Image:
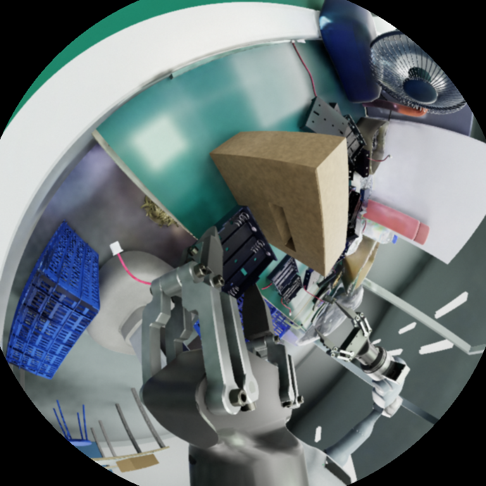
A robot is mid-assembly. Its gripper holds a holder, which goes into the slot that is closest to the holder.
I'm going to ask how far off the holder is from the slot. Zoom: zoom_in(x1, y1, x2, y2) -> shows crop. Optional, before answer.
zoom_in(160, 150, 330, 320)
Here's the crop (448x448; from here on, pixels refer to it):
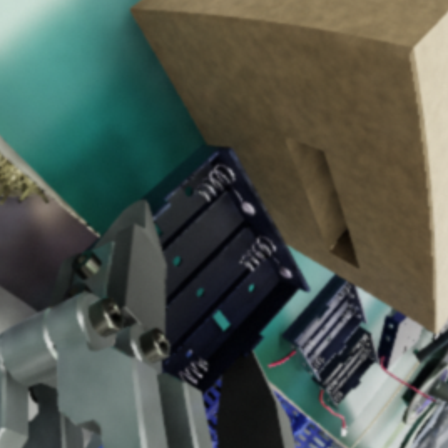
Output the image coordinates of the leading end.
x=262, y=220
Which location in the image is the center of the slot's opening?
x=326, y=209
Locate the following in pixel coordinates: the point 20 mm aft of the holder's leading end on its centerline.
x=221, y=262
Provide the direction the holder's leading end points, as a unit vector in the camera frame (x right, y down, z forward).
[0.67, -0.68, 0.30]
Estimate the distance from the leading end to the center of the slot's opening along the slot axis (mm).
19
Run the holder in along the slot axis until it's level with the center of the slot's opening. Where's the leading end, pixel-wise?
x=298, y=182
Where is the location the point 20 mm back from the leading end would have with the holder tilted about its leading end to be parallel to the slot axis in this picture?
x=221, y=263
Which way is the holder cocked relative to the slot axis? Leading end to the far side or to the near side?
Far side
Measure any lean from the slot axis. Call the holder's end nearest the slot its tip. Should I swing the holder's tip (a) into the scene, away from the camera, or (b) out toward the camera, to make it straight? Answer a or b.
b
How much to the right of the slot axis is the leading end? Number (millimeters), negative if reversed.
-13
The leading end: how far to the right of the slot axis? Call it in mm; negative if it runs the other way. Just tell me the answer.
-13
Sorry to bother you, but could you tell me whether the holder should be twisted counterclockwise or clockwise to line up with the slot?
Clockwise
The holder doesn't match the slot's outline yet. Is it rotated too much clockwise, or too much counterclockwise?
It's rotated too much counterclockwise.
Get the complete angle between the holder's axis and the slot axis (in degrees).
6
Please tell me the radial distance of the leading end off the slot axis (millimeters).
13
